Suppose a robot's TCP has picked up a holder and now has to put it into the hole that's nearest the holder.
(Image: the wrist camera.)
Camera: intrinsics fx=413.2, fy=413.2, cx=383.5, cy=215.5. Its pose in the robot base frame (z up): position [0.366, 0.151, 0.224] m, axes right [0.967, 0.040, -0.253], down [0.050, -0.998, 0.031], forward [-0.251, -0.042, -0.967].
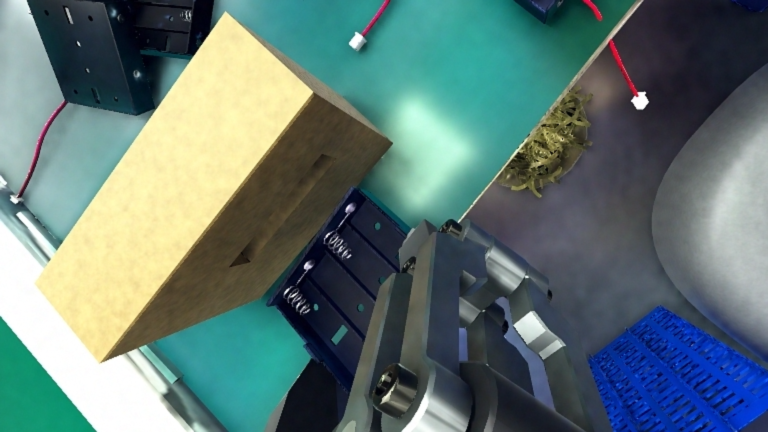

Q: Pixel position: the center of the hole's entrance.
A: [283, 212]
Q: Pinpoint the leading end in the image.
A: [316, 246]
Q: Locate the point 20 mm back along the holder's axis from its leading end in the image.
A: [347, 279]
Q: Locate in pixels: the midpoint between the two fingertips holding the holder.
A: [370, 292]
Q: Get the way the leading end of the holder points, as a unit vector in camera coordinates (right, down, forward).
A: [-0.68, -0.62, 0.39]
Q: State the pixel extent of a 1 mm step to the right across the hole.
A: 2.4
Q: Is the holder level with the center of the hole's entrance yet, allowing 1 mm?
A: No
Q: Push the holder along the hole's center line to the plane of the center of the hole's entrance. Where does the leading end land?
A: [282, 212]
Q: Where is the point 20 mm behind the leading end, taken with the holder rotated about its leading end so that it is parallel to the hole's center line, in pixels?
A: [349, 280]
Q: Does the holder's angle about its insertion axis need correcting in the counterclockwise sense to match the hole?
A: No.
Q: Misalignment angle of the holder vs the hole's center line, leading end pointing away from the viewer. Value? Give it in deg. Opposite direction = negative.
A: +13
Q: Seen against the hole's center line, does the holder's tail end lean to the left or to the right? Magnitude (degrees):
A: 1° left
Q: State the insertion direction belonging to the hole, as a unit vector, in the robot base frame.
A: [-0.77, 0.64, 0.00]
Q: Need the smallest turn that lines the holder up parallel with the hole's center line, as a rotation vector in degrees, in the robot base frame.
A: [8, 10, -4]
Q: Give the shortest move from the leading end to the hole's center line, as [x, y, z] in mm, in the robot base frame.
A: [0.1, 0.1, -0.5]
